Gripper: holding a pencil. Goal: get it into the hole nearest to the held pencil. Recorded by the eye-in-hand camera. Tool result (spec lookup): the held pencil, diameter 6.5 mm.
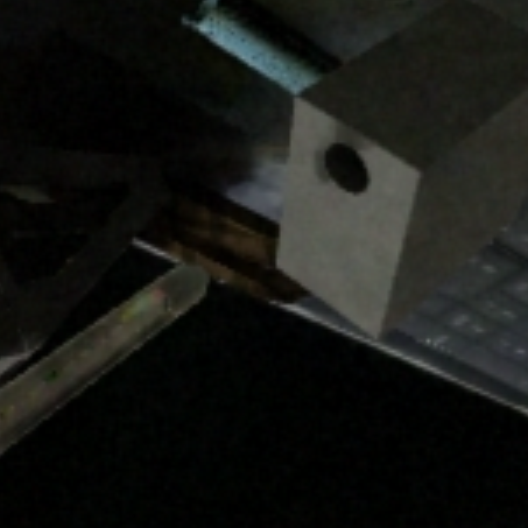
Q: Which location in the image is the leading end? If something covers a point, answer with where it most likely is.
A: [196, 277]

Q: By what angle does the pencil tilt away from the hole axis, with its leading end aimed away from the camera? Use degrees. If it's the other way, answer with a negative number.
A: 23

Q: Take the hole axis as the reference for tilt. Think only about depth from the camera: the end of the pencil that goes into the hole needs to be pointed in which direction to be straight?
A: Toward the camera

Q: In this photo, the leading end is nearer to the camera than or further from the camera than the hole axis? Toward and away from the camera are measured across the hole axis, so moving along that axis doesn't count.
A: Further

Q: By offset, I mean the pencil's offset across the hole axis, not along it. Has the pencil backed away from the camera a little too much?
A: Yes

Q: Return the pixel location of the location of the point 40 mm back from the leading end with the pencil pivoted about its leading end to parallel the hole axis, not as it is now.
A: [6, 417]

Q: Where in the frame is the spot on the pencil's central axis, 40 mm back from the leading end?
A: [47, 385]

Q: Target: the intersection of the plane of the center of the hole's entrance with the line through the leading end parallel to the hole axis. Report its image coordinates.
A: [333, 177]

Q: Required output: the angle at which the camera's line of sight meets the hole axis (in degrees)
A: 50 degrees

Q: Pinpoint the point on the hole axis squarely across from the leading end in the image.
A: [208, 270]

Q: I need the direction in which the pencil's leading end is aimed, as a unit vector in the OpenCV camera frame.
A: [0.52, -0.43, 0.74]
